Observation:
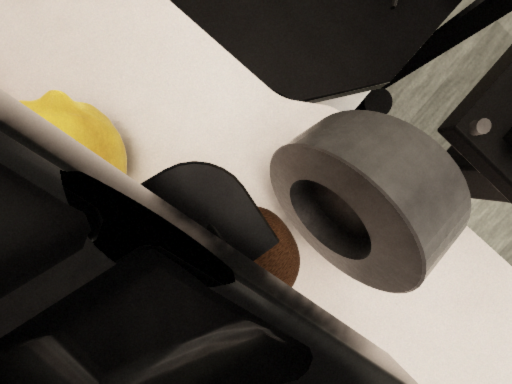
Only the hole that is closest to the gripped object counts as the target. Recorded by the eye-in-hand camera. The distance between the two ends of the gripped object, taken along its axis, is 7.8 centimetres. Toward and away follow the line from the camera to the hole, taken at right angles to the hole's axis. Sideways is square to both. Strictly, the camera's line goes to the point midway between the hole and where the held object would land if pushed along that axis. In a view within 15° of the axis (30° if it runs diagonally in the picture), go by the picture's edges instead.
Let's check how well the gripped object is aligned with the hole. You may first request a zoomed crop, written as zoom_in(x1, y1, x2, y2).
zoom_in(240, 130, 410, 300)
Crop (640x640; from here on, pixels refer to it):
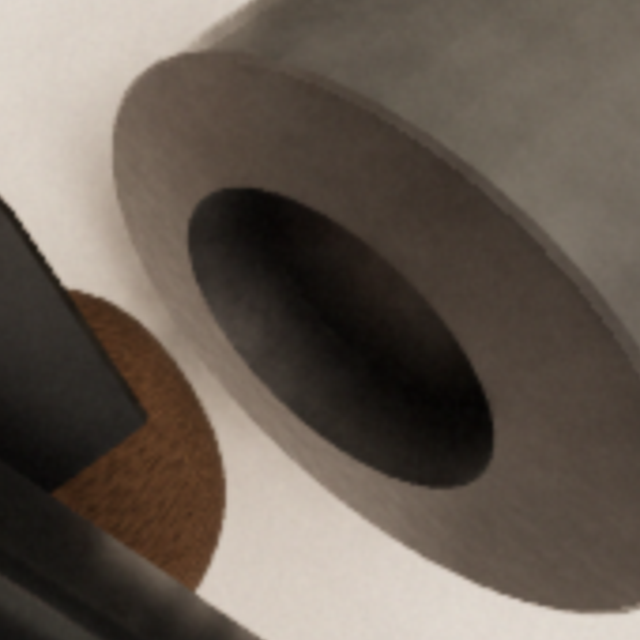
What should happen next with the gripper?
Tilt the gripped object's back end 7° toward the bottom of the picture and 6° toward the viewer, pivoting on its leading end. Move the gripped object 8 mm toward the bottom of the picture and 2 mm toward the viewer. Then push it straight in.
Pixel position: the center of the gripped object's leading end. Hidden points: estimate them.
(178, 378)
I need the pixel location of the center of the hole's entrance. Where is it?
(314, 339)
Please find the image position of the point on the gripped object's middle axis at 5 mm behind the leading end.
(150, 397)
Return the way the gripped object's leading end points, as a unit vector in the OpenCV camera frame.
[0.85, -0.51, 0.15]
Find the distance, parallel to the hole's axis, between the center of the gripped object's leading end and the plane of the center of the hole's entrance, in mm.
19 mm
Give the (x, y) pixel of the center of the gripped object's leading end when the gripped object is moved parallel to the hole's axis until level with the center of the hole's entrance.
(270, 302)
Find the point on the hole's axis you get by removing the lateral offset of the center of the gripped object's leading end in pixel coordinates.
(221, 421)
